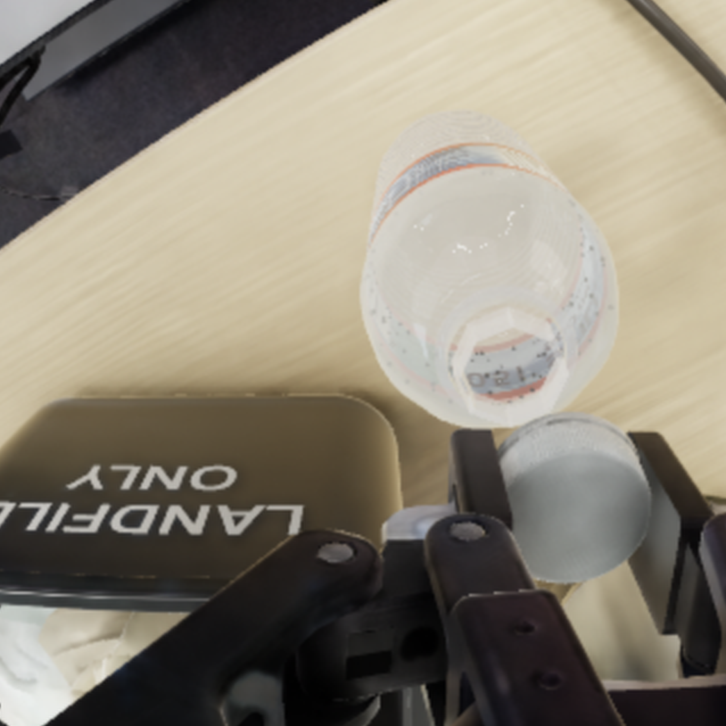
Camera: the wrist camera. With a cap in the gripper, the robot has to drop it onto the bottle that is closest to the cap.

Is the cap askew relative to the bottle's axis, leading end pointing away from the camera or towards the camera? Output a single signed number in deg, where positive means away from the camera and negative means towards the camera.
0

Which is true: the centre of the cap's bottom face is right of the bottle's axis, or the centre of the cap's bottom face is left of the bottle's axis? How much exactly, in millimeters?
right, 3.6 mm

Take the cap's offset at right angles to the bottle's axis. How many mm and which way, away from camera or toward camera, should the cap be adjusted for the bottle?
10.4 mm toward the camera.
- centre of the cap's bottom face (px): [563, 483]
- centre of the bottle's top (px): [512, 375]
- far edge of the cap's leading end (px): [580, 546]
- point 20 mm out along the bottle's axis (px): [524, 419]
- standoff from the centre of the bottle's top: 28.1 mm
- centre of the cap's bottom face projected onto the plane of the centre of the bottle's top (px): [542, 414]
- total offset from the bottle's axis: 11.0 mm
